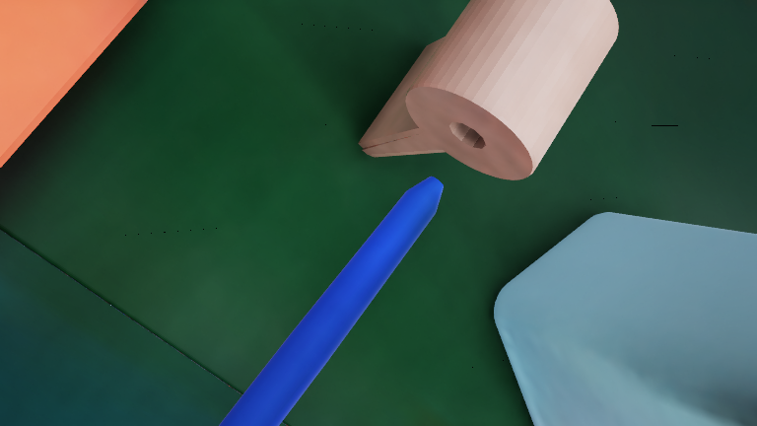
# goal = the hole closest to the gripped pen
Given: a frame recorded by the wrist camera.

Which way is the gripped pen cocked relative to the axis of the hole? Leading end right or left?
Right
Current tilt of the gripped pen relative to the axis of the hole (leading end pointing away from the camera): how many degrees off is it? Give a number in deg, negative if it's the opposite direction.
1
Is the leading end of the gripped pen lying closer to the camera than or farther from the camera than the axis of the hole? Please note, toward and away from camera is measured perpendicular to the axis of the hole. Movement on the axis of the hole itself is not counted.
Farther
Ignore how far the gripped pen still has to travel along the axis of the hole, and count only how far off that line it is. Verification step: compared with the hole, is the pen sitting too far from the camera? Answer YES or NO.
YES
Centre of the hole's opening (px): (467, 135)
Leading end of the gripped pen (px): (436, 182)
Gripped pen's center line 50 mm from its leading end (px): (258, 413)
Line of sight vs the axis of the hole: 67°
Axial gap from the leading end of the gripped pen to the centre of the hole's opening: 10.0 mm
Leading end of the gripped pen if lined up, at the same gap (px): (438, 179)
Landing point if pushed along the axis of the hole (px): (465, 138)
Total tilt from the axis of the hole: 4°
